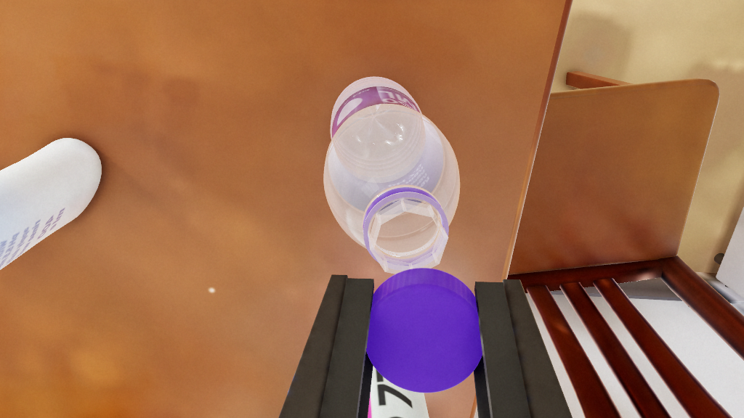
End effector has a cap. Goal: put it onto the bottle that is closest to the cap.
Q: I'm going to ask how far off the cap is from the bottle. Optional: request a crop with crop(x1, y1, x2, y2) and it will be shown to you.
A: crop(270, 80, 540, 350)
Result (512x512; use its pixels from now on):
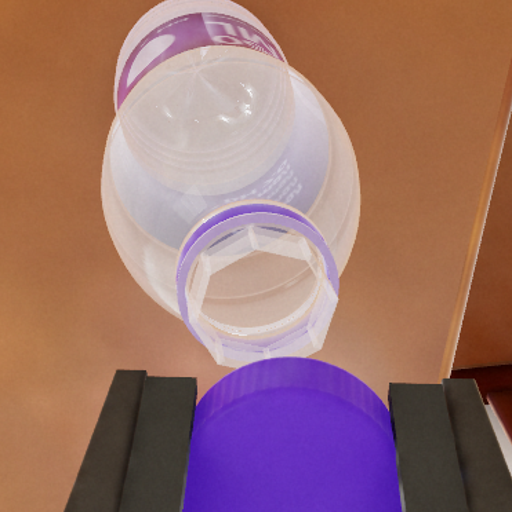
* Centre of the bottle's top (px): [263, 310]
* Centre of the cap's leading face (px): [290, 457]
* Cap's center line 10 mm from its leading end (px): [291, 491]
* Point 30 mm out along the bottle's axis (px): [288, 398]
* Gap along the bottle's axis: 34 mm
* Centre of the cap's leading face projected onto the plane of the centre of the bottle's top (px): [262, 348]
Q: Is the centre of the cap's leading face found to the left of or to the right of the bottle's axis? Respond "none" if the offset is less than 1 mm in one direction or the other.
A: Left
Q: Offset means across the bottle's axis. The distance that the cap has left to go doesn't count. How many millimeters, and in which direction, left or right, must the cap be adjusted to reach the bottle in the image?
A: 2 mm, right
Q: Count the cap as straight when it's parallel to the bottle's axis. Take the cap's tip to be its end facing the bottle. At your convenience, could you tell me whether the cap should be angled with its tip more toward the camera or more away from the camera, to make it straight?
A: Toward
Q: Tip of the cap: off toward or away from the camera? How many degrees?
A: Away, 10°
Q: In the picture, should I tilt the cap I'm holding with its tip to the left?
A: Yes
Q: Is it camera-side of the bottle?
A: No.
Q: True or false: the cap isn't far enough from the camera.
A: False
